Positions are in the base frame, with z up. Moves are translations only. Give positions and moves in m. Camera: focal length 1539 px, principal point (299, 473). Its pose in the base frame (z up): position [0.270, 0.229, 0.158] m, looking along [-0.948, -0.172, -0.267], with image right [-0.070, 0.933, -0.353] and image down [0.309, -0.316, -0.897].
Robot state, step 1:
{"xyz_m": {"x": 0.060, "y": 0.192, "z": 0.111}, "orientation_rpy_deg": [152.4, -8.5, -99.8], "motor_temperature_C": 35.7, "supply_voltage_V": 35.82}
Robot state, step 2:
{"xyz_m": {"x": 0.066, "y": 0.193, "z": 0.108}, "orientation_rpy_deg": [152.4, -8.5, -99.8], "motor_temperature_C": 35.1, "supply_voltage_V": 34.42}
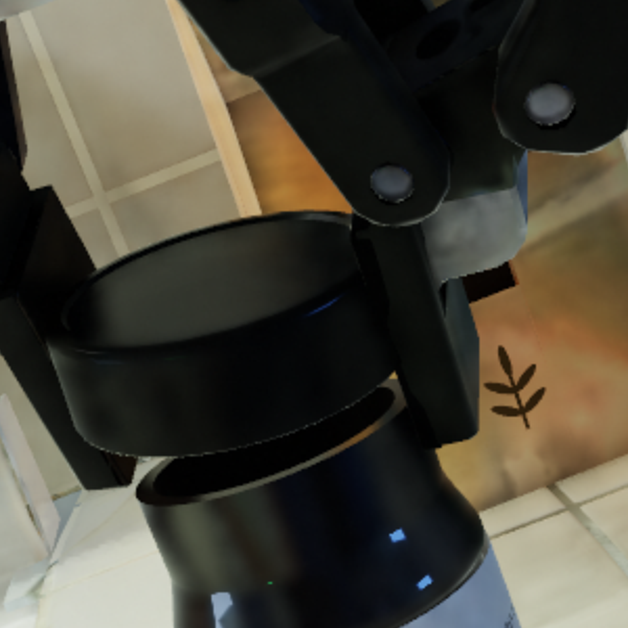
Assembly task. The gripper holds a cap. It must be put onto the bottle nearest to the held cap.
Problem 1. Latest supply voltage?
34.42 V
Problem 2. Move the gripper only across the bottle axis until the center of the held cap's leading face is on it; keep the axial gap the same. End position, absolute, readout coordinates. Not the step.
{"x": 0.061, "y": 0.193, "z": 0.108}
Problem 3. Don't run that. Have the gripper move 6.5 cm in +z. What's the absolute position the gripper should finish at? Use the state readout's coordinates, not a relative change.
{"x": 0.066, "y": 0.193, "z": 0.173}
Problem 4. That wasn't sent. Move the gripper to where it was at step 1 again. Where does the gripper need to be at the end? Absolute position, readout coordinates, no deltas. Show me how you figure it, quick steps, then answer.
Now at {"x": 0.066, "y": 0.193, "z": 0.108}
Move by {"x": -0.006, "y": -0.001, "z": 0.003}
x: 0.066 - 0.006 = 0.060
y: 0.193 - 0.001 = 0.192
z: 0.108 + 0.003 = 0.111
So: {"x": 0.060, "y": 0.192, "z": 0.111}
